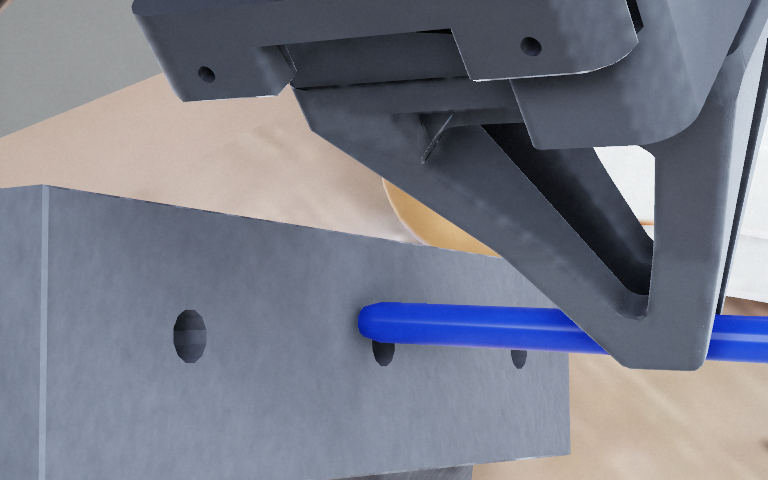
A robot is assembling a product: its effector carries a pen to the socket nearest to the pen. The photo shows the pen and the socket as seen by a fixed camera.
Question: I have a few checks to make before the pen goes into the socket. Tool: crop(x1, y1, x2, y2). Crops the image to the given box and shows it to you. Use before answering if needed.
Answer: crop(260, 210, 470, 420)
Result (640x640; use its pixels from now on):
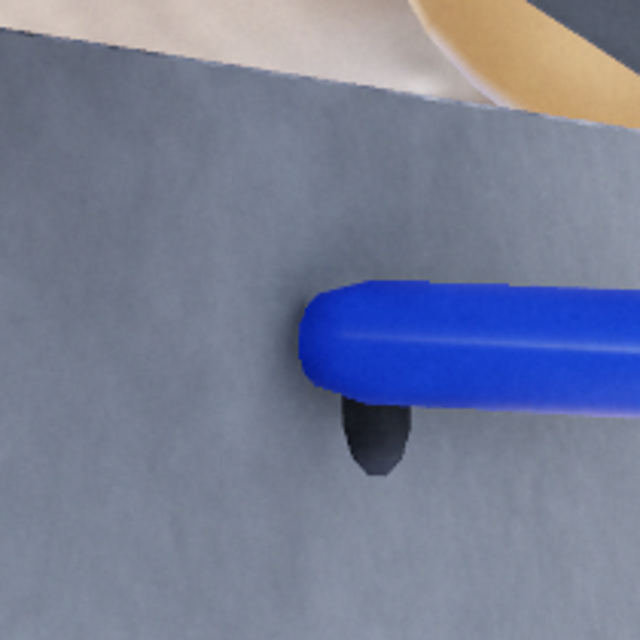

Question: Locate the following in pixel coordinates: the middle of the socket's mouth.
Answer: (376, 409)

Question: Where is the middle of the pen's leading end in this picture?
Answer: (323, 339)

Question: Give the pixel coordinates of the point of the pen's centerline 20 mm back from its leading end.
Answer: (603, 352)

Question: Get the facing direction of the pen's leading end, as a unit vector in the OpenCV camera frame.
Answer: [-0.86, -0.01, 0.52]

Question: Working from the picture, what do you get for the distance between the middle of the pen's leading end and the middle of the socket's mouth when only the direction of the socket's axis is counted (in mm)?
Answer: 1.0 mm

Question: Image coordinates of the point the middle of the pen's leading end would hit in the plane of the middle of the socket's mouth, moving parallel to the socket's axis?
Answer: (309, 340)

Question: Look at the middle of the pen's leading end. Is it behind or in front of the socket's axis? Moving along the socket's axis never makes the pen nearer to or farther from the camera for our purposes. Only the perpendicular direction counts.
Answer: in front

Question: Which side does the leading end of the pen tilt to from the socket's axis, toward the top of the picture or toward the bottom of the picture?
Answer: up

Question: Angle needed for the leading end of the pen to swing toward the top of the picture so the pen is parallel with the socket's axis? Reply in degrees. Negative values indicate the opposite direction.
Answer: -4
